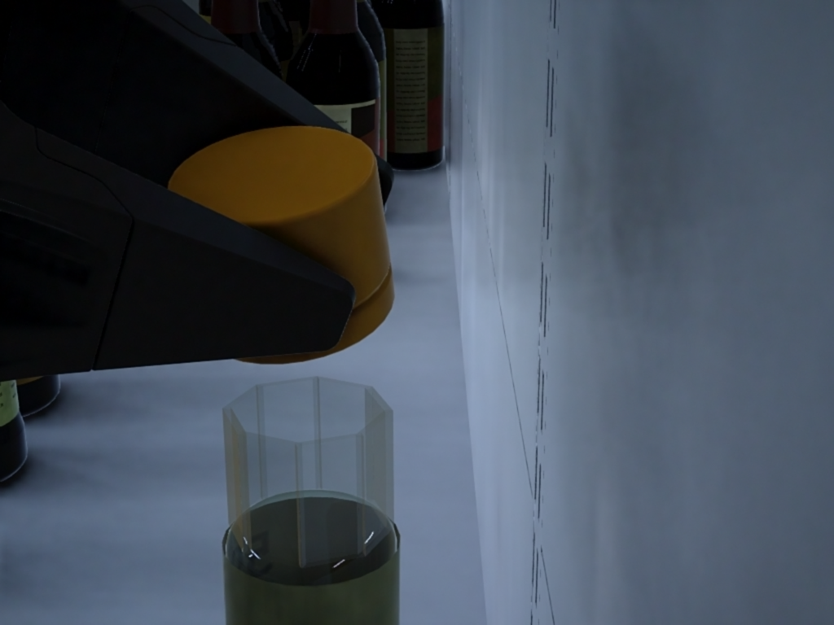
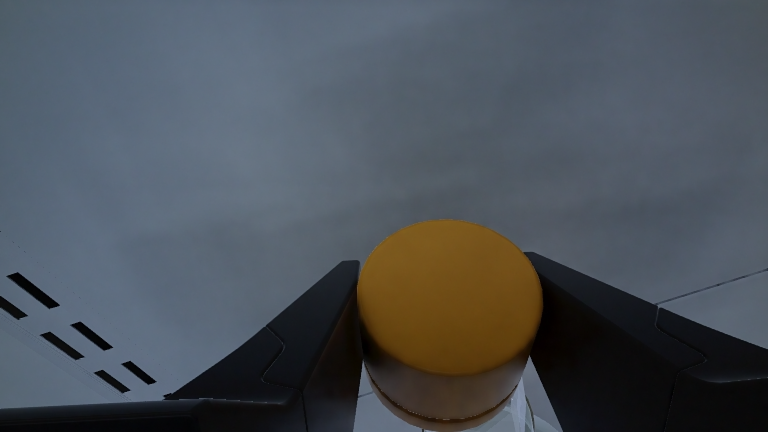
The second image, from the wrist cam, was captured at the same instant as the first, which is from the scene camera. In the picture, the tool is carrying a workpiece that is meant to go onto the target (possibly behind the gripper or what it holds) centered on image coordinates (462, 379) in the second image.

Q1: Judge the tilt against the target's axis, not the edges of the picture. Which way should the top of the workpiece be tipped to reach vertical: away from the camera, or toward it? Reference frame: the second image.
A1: away
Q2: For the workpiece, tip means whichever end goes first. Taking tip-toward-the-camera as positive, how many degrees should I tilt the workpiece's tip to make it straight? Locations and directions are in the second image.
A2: 6 degrees
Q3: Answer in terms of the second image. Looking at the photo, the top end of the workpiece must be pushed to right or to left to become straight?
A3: left
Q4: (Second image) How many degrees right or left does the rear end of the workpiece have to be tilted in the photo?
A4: 12° left.
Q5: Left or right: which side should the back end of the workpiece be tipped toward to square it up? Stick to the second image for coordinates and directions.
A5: Left
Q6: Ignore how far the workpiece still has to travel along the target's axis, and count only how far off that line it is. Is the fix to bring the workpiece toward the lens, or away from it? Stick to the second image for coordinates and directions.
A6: Away from the lens, 2 mm.
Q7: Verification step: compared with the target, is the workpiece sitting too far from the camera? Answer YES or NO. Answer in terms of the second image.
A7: NO
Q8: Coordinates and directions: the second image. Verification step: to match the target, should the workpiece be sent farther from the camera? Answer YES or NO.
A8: YES
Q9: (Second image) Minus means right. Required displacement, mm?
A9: -3 mm
